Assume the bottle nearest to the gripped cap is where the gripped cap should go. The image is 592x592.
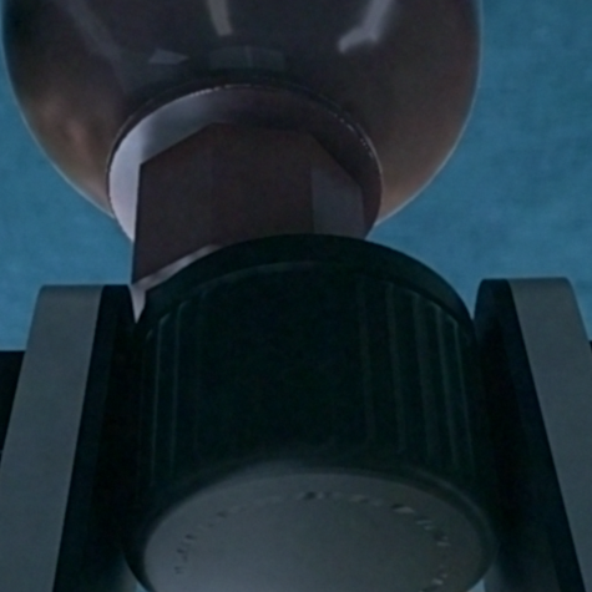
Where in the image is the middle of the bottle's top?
(246, 327)
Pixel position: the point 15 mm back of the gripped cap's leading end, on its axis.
(311, 511)
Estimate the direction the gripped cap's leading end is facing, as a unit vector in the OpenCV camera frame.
[-0.04, -0.80, 0.59]
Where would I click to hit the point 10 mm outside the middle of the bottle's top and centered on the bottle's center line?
(245, 410)
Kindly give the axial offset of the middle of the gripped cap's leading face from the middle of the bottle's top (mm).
12 mm
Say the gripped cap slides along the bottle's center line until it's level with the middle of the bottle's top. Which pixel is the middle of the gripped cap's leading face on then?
(302, 253)
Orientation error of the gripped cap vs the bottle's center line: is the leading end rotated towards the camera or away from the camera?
away
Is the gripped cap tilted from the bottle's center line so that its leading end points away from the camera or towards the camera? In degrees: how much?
away, 3°
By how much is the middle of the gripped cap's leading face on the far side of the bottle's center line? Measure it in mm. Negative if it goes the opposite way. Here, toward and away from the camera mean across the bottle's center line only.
-11
